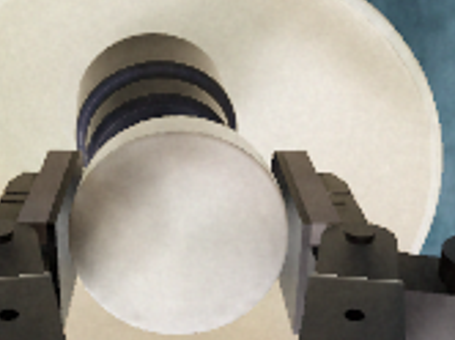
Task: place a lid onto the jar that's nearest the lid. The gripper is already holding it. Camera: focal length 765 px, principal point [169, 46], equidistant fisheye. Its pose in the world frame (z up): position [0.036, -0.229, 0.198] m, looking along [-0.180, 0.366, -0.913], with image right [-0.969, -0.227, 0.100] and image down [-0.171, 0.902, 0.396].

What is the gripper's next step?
Swing the lid's rear end 3° right and 16° away from the camera, pivoting on its leading end. Shift the lid 1.5 mm left and 5.8 mm away from the camera. Then guide it straight on.
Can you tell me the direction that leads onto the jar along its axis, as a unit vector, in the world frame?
[0.00, 0.00, -1.00]
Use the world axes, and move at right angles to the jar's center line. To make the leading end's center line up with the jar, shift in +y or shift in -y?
+y
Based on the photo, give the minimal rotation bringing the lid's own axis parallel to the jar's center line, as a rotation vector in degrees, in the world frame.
[-14, -9, 0]
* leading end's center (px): [178, 215]
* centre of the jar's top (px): [161, 163]
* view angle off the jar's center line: 33°
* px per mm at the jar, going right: 4.4
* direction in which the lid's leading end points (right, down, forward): [0.00, -0.14, 0.99]
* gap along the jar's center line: 28.4 mm
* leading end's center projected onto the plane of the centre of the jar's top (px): [164, 141]
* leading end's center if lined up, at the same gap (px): [174, 239]
